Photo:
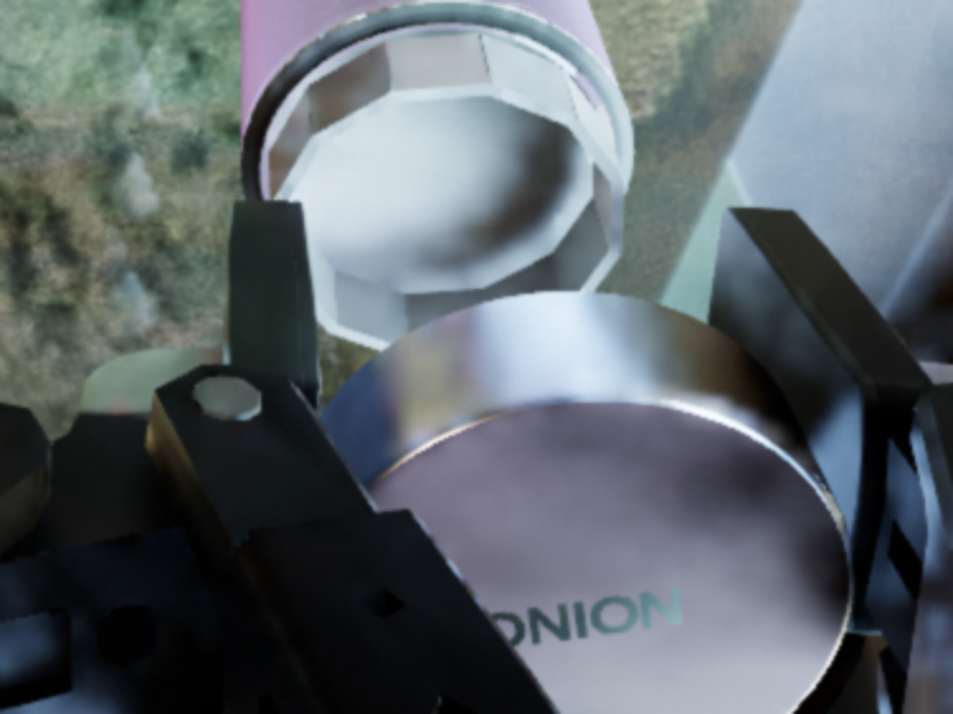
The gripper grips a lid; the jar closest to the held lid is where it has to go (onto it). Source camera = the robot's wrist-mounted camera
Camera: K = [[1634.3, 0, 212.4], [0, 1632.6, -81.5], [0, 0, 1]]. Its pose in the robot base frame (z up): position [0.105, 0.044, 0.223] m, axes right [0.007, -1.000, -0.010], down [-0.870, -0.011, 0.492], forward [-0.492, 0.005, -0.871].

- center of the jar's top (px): (447, 229)
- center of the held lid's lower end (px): (547, 498)
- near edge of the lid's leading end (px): (508, 295)
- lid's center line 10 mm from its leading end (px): (571, 590)
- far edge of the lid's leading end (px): (581, 678)
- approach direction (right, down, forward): [0.01, -0.49, 0.87]
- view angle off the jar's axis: 41°
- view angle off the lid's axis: 45°
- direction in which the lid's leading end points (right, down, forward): [0.00, -0.41, 0.91]
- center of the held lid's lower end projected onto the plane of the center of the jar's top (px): (488, 221)
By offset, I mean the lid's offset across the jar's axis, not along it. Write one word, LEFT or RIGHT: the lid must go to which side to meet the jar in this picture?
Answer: LEFT
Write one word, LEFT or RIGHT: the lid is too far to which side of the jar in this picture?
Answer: RIGHT
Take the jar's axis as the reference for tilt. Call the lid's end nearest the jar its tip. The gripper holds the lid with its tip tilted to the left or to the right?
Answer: The tip is tilted to the left.
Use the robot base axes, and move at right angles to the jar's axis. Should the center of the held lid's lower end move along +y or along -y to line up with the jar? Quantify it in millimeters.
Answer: 4.3 mm +y
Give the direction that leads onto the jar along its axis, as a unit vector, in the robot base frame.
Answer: [0.00, 0.00, -1.00]
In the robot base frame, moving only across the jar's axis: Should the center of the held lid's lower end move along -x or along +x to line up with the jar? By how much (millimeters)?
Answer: 1.2 mm -x
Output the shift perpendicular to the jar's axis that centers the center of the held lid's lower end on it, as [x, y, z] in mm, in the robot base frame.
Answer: [-1.2, 4.3, 0.0]
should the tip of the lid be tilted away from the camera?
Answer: no
